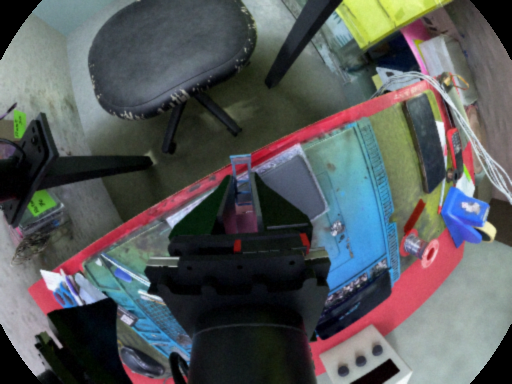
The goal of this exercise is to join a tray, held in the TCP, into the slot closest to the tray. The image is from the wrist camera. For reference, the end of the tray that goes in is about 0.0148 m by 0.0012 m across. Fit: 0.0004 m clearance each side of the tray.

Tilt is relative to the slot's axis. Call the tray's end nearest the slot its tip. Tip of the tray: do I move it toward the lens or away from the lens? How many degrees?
Toward the lens, 9°
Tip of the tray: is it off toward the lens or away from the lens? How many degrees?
Away from the lens, 9°
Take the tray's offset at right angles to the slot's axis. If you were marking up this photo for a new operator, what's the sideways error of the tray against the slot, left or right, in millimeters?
Left, 6 mm
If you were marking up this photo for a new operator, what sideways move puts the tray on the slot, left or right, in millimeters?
Right, 6 mm
